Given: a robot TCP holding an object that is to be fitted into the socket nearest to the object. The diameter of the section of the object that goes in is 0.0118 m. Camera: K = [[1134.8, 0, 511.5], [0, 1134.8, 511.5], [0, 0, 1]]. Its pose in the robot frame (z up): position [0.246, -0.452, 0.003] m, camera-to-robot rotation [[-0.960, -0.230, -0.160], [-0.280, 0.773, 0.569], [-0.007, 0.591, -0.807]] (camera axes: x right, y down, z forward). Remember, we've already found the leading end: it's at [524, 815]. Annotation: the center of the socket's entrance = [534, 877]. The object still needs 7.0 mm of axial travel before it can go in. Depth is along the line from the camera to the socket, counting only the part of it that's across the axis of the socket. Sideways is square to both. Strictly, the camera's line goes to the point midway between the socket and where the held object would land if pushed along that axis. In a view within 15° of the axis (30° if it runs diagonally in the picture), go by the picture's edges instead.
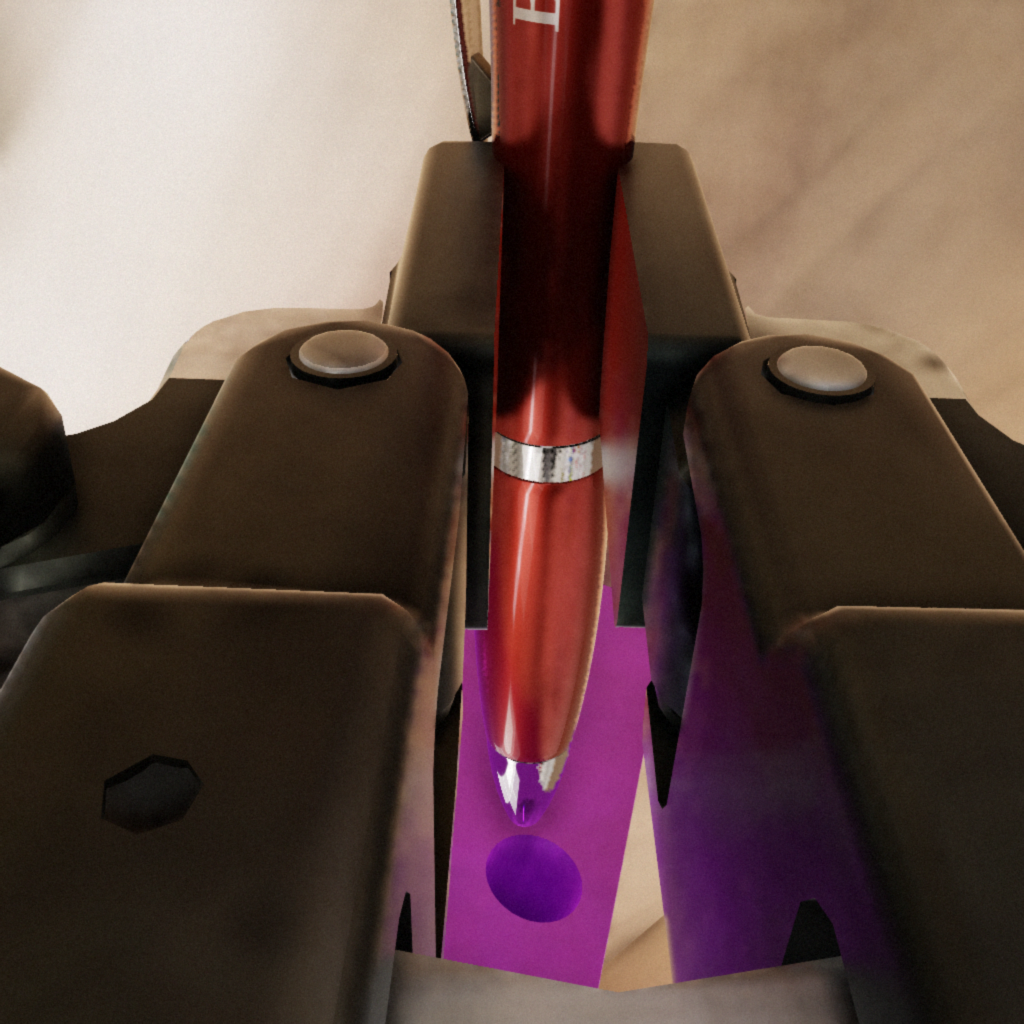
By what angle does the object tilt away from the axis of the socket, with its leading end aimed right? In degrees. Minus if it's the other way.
13
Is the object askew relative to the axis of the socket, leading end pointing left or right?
right
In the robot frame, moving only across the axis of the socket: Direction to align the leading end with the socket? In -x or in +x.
-x
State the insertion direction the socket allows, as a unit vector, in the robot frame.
[0.00, 1.00, 0.00]
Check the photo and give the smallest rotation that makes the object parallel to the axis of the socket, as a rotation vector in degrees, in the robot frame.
[0, 0, -14]
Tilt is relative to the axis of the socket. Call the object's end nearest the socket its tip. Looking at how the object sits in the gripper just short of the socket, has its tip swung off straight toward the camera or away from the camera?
Its tip has swung 5° away from the camera.
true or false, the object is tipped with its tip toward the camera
false
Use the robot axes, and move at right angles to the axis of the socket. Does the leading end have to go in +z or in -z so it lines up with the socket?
+z
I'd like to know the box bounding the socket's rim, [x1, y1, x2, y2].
[485, 834, 582, 922]
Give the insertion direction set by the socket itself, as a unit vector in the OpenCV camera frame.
[-0.28, 0.77, 0.57]
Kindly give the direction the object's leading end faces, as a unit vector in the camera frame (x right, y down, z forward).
[-0.04, 0.80, 0.59]
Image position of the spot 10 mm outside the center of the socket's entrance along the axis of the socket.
[559, 826]
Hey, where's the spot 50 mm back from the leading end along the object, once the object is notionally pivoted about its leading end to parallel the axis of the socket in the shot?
[674, 490]
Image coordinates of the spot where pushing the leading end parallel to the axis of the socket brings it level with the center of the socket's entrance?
[508, 850]
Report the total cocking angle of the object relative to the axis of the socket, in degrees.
14°
